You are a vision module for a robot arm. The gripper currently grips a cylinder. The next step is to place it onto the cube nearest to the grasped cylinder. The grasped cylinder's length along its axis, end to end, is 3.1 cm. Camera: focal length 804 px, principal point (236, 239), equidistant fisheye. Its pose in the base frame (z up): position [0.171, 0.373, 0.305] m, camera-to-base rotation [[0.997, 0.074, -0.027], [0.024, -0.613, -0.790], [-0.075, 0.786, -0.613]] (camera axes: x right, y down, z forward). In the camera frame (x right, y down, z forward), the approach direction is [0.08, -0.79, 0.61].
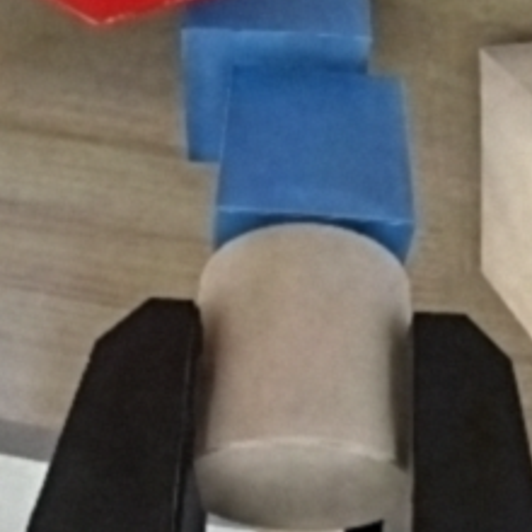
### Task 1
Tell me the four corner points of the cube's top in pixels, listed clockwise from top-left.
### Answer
(211, 207), (419, 223), (383, 336), (212, 324)

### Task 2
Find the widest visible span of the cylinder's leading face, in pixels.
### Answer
207

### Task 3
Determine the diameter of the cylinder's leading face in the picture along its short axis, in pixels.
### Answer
124

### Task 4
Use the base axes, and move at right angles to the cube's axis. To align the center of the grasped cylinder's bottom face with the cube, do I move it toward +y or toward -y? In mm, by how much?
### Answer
2 mm -y

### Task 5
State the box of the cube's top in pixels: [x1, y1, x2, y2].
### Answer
[211, 207, 419, 336]

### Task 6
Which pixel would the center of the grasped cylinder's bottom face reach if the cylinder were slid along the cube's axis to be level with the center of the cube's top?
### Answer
(305, 270)

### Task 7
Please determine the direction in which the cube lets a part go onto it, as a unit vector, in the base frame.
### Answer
[0.00, 0.00, -1.00]

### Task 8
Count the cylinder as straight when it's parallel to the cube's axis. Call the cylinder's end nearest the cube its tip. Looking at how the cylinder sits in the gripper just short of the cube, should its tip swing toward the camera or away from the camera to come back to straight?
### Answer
Its tip should swing 1.9° toward the camera.

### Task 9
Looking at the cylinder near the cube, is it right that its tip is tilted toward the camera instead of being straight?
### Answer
No

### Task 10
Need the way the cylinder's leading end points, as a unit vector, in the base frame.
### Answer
[0.01, -0.03, -1.00]

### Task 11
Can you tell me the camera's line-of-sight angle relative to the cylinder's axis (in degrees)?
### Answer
53.5

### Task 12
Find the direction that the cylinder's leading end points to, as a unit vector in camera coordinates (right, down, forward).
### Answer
[0.08, -0.77, 0.64]

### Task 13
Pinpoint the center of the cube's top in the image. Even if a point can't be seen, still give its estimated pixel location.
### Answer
(306, 278)

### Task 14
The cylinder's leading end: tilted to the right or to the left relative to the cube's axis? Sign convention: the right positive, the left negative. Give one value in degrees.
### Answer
0.2

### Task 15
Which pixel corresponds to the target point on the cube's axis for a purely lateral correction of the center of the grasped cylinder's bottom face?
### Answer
(306, 296)

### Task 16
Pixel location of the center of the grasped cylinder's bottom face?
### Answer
(304, 288)

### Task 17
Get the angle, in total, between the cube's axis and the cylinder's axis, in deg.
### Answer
1.9
